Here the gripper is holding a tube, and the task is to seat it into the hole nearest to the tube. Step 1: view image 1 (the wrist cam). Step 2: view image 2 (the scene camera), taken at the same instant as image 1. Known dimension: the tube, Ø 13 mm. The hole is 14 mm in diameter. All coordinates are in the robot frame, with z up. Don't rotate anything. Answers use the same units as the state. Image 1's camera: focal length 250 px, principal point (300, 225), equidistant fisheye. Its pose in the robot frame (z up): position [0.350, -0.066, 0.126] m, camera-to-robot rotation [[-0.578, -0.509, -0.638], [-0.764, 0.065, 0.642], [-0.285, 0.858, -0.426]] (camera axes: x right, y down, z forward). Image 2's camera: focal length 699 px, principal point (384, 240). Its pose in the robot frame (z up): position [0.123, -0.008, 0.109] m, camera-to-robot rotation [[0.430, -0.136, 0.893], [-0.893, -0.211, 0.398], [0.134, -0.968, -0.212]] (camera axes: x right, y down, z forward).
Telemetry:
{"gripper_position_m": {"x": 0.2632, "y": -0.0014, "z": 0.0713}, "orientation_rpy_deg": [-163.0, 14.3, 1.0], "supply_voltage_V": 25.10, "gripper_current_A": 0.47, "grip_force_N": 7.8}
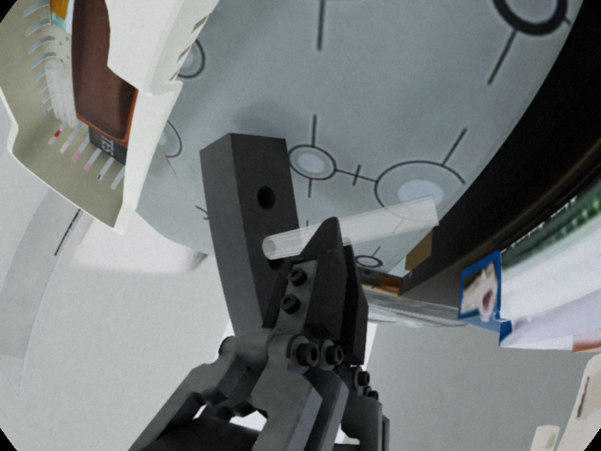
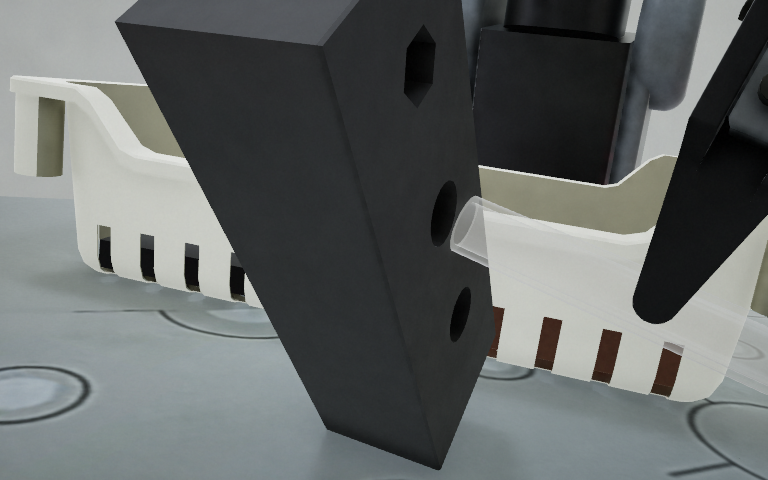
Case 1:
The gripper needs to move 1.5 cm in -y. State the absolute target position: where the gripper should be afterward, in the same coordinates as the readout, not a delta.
{"x": 0.2632, "y": -0.0164, "z": 0.0713}
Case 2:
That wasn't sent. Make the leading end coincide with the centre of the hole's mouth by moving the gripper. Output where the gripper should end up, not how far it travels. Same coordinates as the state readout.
{"x": 0.2542, "y": 0.0004, "z": 0.0740}
